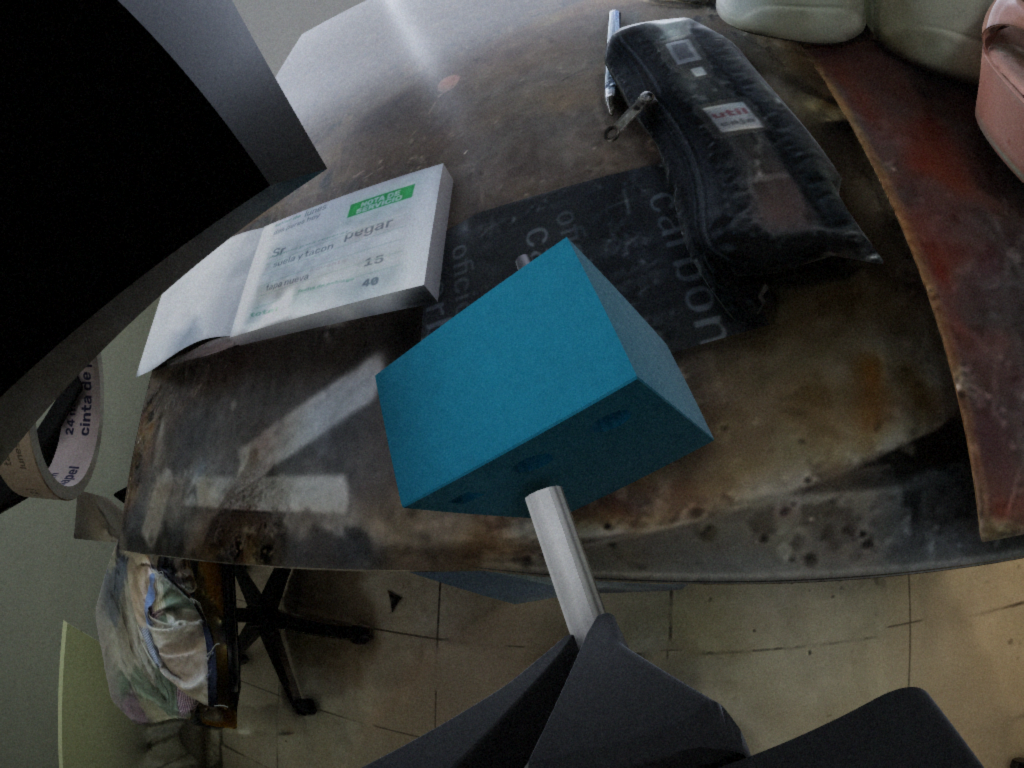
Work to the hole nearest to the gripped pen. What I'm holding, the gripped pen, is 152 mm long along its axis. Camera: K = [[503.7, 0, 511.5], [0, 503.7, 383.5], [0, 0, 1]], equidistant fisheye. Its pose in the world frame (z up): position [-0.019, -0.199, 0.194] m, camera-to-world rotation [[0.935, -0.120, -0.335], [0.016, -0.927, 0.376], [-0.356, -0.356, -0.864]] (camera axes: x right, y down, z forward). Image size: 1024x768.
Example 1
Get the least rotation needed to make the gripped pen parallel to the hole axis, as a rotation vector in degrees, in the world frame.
[-1, 0, 0]
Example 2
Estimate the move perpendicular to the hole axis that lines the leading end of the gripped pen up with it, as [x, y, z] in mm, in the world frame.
[0.7, 0.2, 3.0]
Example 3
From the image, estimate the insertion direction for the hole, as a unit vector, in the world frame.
[-0.33, 0.94, 0.00]
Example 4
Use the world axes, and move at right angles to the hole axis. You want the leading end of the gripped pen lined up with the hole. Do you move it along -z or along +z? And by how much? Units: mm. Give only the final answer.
+z, 3.0 mm
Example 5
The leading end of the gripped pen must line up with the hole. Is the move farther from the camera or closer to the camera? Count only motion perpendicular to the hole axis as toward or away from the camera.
Closer
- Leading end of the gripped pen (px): (543, 493)
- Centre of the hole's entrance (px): (533, 463)
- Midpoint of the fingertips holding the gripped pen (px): (597, 644)
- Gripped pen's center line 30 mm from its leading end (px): (581, 604)
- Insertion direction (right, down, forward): [-0.29, -0.84, 0.46]
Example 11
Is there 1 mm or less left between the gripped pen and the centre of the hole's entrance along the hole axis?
No
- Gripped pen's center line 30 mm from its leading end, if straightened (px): (581, 604)
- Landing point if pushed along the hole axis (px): (534, 467)
